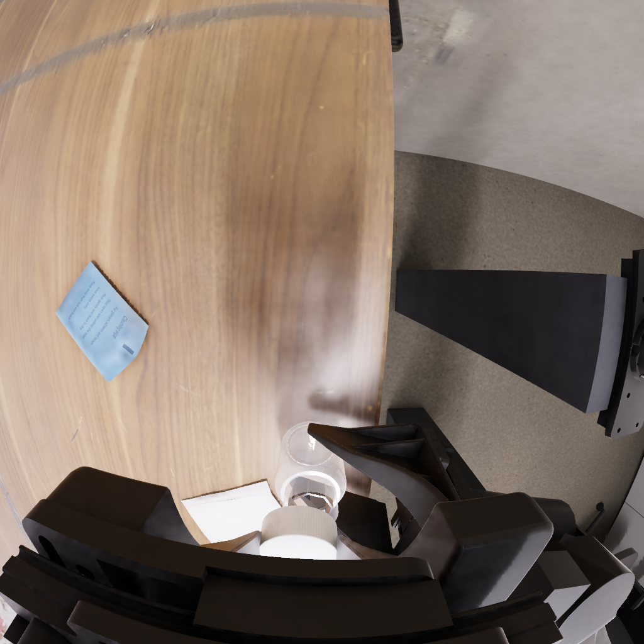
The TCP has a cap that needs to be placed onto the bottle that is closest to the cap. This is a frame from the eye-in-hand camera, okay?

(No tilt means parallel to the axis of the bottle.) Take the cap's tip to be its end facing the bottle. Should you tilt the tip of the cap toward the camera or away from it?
away
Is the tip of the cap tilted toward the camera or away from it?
toward
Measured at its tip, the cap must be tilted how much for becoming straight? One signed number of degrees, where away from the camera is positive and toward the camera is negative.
+8°
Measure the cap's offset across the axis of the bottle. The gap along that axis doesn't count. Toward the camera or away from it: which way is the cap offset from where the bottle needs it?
Toward
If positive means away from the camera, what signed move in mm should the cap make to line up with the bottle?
+9 mm
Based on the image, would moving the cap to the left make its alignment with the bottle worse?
Yes
